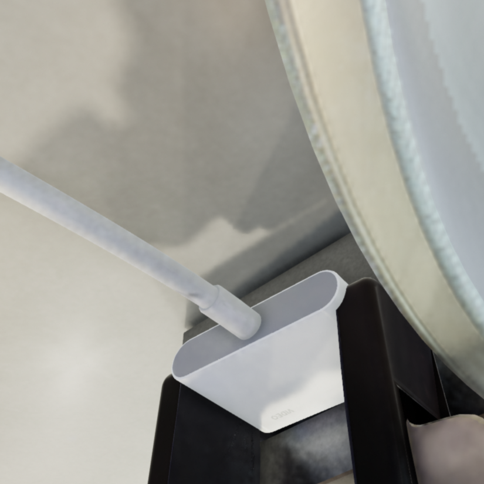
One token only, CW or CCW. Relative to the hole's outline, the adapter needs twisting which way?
CCW

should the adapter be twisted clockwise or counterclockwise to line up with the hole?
counterclockwise

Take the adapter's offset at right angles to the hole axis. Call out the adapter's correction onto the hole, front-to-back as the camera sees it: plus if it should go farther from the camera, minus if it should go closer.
+7 mm

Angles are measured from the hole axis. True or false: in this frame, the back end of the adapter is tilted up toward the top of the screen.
True

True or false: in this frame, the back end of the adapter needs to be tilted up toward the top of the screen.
False

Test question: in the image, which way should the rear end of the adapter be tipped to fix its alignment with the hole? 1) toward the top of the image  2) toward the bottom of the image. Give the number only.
2
